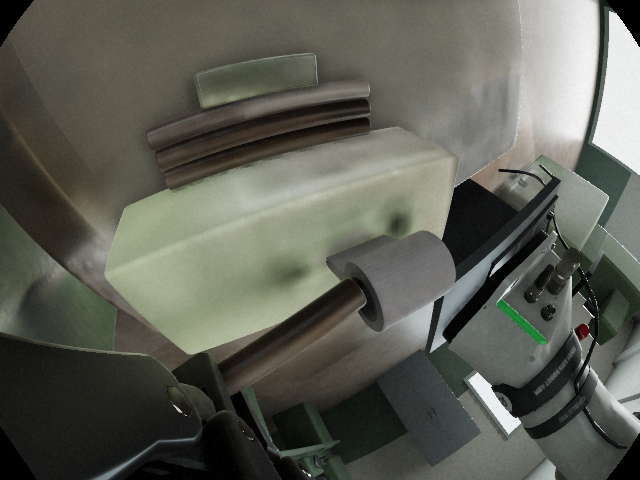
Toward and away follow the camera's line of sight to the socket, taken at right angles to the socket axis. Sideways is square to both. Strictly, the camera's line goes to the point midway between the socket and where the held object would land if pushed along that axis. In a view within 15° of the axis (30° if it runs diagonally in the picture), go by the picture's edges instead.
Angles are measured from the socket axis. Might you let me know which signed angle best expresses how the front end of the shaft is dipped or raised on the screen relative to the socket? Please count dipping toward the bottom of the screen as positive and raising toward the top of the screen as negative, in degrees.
-12°
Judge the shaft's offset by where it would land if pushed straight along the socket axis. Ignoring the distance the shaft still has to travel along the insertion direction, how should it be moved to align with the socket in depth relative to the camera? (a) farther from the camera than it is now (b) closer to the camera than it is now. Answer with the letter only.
a
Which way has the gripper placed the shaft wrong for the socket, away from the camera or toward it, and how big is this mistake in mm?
Toward the camera, 7.2 mm.
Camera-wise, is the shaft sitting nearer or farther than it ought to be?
nearer
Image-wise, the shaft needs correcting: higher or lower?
Lower
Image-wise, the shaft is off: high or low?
High
